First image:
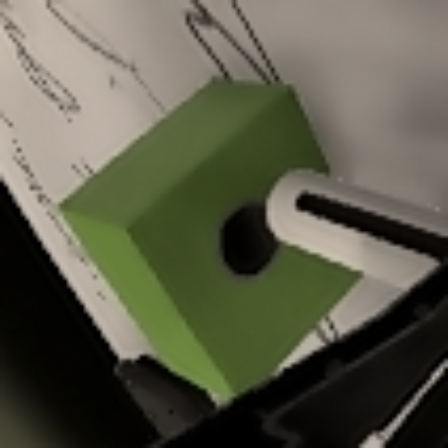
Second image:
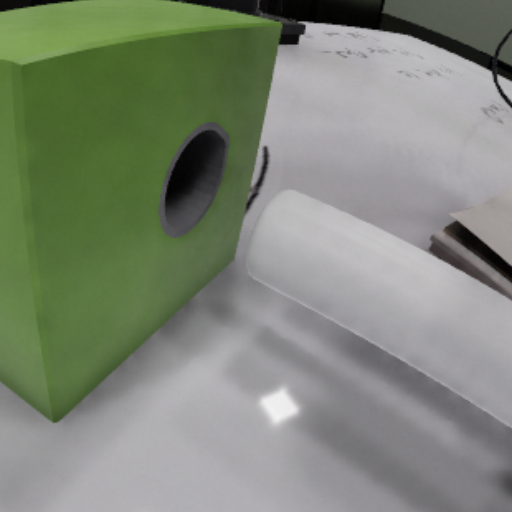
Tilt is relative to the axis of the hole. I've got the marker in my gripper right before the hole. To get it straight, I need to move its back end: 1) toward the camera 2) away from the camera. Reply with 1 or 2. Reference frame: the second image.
2
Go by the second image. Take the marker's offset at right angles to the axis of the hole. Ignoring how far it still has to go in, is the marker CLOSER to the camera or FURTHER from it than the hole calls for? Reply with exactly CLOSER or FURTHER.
FURTHER
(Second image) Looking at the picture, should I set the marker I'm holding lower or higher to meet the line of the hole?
higher
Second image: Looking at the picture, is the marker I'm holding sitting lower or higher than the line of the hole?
lower
